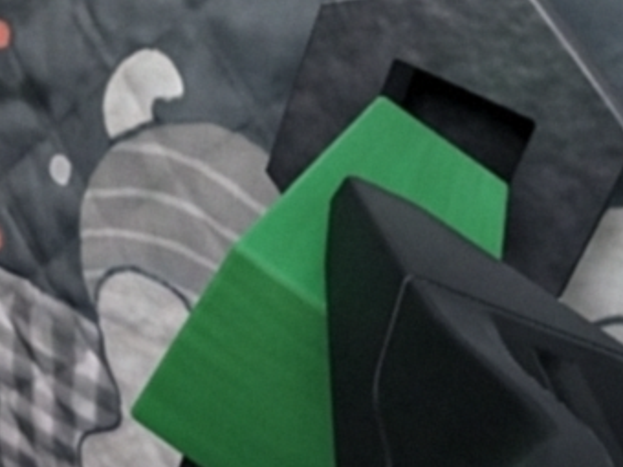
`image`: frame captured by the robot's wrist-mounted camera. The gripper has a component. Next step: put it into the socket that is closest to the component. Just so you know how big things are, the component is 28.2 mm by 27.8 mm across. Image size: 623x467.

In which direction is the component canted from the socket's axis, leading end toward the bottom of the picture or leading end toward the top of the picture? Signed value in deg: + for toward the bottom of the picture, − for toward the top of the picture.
-5
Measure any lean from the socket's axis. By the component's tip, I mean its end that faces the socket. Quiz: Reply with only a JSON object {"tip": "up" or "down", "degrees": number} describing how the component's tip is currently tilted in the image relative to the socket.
{"tip": "up", "degrees": 5}
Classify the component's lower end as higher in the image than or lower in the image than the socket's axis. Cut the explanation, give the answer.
Lower
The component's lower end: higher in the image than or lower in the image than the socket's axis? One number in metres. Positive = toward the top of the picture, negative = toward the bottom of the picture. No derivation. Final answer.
-0.0061
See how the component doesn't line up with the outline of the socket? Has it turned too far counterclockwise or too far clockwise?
clockwise
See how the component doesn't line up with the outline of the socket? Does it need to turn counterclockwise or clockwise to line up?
counterclockwise
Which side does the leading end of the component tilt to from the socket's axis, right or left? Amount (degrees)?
Left, 10°
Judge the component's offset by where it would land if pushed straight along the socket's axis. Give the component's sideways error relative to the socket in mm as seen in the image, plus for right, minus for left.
-3.7 mm
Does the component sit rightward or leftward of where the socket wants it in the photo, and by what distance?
Leftward, 3.7 mm
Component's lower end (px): (402,198)
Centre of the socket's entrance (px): (435,158)
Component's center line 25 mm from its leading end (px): (375,252)
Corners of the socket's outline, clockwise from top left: (394,56), (537,122), (475,258), (343,191)
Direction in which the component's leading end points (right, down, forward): [0.20, -0.27, 0.94]
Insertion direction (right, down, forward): [0.36, -0.18, 0.92]
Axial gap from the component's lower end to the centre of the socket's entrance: 0.0082 m
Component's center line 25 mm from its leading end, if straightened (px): (348,237)
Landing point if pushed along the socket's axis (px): (416,187)
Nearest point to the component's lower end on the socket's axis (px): (422,167)
